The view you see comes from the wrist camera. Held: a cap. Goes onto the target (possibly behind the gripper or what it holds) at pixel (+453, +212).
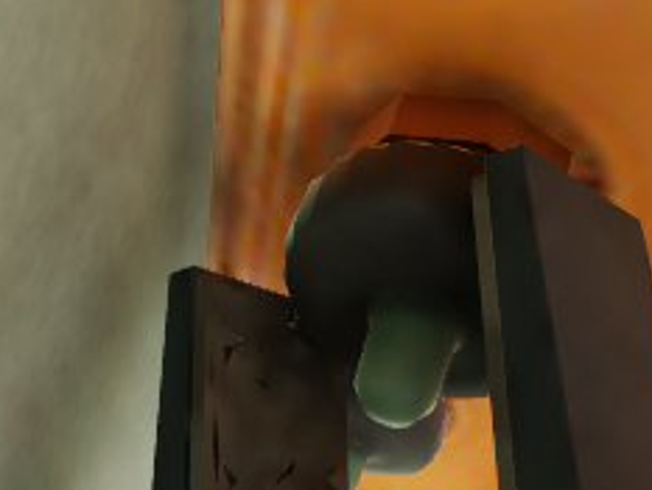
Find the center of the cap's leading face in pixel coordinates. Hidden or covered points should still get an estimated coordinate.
x=438, y=250

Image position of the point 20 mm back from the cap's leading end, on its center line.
x=399, y=377

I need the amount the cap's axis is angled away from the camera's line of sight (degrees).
47°

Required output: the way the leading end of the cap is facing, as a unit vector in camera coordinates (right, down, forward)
[0.27, -0.67, 0.69]

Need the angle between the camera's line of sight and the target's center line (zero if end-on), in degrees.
55°

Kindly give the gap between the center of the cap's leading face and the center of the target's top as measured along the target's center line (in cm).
0.61 cm

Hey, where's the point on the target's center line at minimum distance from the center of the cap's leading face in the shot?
x=441, y=251

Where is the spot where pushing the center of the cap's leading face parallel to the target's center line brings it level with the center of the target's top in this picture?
x=450, y=211

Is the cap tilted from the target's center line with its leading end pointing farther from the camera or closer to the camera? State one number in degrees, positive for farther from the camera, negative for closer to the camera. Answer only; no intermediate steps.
11

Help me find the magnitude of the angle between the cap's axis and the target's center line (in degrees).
11°
